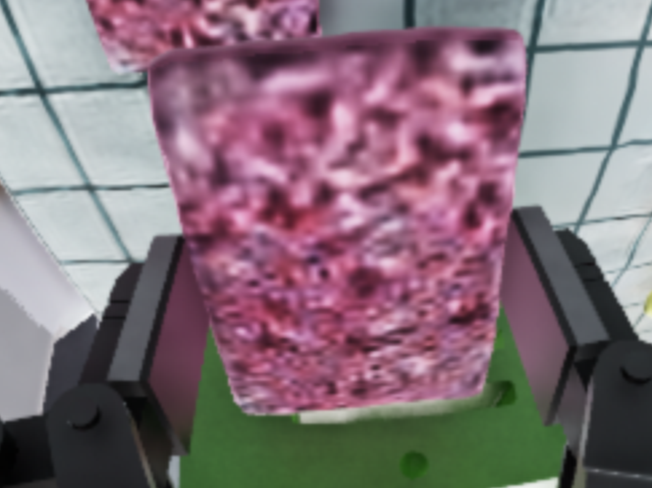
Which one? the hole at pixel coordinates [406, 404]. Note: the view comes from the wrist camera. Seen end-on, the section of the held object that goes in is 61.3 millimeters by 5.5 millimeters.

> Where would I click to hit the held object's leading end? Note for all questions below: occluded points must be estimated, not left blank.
(362, 403)

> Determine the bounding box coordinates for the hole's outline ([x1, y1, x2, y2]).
[291, 381, 515, 423]

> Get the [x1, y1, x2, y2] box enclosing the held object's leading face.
[243, 385, 479, 416]

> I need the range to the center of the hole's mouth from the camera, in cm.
16.8 cm

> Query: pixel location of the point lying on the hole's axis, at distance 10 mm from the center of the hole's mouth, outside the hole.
(409, 392)

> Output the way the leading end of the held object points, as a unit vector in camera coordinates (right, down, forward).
[0.03, 0.89, 0.46]

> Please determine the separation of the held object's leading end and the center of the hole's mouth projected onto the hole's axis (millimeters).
16.5 mm

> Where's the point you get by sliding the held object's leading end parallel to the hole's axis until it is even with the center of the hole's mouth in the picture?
(360, 422)

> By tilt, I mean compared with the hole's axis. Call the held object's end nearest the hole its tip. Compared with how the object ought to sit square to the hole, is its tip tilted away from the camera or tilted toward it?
Toward it

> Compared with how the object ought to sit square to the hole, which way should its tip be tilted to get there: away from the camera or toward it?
Away from the camera

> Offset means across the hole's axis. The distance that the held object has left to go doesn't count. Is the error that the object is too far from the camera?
No

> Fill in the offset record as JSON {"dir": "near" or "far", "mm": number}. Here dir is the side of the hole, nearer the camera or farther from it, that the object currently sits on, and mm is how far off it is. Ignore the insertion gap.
{"dir": "near", "mm": 7.8}

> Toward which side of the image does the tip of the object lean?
Right

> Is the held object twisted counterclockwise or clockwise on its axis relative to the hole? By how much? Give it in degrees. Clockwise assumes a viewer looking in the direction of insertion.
clockwise, 1°

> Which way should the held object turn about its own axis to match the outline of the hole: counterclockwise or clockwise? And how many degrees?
counterclockwise, 1°
